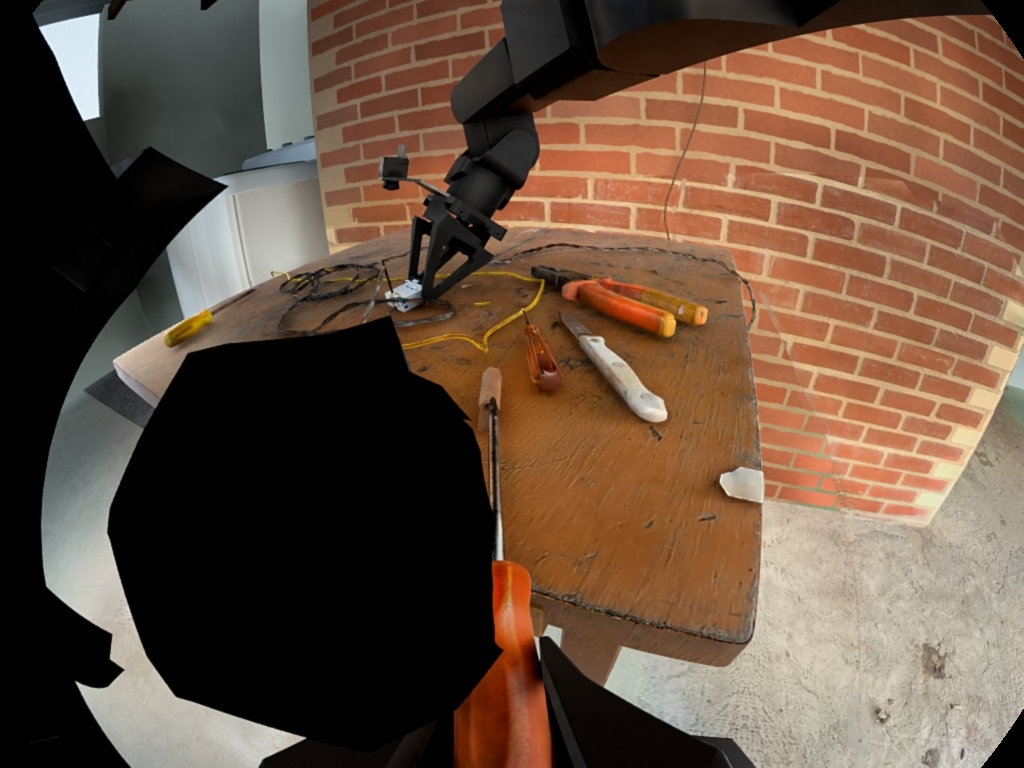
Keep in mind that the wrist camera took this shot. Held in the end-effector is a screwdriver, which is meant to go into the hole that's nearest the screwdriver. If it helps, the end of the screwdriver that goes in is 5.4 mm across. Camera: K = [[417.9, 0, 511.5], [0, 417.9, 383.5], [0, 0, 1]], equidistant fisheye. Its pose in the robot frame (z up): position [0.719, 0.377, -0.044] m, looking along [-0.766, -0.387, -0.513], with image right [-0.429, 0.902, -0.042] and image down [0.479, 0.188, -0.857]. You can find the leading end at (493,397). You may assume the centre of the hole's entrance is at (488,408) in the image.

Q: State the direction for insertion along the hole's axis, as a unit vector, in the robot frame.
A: [-0.91, -0.42, 0.00]
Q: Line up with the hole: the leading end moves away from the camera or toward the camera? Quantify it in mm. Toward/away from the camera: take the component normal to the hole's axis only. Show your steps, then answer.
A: Leading end at (493,397), hole at (488,408)
Gap along the axis ≈ 3.3 mm
Pushed straight in, it lands at (493,393)
Its miss has a component of 14.7 px toward the camera
Scale that way ≈ 1.55 px/mm
Offset = 14.7 / 1.55 = 9.5 mm
So: Away, 9.5 mm
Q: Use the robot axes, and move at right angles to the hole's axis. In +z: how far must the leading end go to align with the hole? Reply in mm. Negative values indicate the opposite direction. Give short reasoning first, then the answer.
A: Move right ≈ -1.6 mm, along [-0.41, 0.90, -0.15]
Move away from the camera ≈ 9.5 mm, along [0.06, -0.14, -0.99]
z: -1.6 × -0.15 + 9.5 × -0.99 = -9.2 mm
So: -9.2
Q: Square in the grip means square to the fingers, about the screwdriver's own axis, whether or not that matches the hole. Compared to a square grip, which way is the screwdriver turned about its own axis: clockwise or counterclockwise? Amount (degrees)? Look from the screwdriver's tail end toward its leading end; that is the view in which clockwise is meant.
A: Unclear from this view: probably between 12° clockwise and 17° counterclockwise. I'd look again from closer, or from another side.
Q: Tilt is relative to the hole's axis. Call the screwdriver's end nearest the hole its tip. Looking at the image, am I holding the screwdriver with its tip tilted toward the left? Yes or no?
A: Yes
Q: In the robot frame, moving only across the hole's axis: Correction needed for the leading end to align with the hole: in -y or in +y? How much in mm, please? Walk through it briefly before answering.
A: Move right ≈ -1.6 mm, along [-0.41, 0.90, -0.15]
Move away from the camera ≈ 9.5 mm, along [0.06, -0.14, -0.99]
y: -1.6 × 0.9 + 9.5 × -0.14 = -2.8 mm
So: -y, 2.8 mm
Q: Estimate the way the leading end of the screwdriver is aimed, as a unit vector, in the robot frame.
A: [-0.88, -0.47, 0.03]
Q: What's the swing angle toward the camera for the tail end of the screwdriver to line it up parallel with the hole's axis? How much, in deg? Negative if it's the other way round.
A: 1
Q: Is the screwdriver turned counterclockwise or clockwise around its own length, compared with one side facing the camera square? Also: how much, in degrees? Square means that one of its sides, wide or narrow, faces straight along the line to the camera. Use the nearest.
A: Can't tell exactly from this view: probably between 9° clockwise and 20° counterclockwise. I'd look again from closer, or from another side.
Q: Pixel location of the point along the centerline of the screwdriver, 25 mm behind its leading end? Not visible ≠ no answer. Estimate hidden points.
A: (493,426)
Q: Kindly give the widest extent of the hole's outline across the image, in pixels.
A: 12 px
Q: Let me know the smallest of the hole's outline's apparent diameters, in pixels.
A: 10 px
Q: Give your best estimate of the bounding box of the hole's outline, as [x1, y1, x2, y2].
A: [482, 403, 494, 413]
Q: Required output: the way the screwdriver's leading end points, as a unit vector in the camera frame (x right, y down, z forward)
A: [-0.05, -0.53, 0.84]
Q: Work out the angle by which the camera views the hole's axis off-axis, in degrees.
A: 34°
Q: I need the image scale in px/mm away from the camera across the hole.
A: 1.5
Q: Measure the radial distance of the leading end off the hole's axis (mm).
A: 9.6 mm
